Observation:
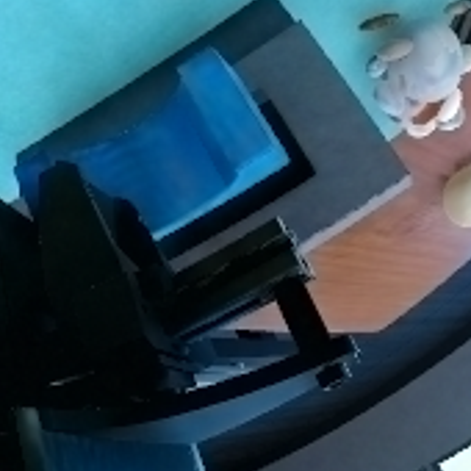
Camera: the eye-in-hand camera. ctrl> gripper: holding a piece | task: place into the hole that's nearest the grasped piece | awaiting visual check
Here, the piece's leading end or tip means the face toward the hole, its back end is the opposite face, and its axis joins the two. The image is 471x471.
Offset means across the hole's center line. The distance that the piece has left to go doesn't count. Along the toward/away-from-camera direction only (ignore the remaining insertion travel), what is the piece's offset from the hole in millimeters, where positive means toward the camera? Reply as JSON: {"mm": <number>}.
{"mm": -4.8}
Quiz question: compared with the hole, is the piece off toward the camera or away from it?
Away from it
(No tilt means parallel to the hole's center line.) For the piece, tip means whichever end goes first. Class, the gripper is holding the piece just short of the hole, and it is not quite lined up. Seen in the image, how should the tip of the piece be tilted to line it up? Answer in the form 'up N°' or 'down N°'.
down 3°
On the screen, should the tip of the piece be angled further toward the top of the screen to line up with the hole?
No
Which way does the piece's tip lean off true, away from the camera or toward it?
Away
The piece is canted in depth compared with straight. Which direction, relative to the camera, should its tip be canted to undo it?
Toward the camera
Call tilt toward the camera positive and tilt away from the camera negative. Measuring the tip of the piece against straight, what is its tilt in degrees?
-7°
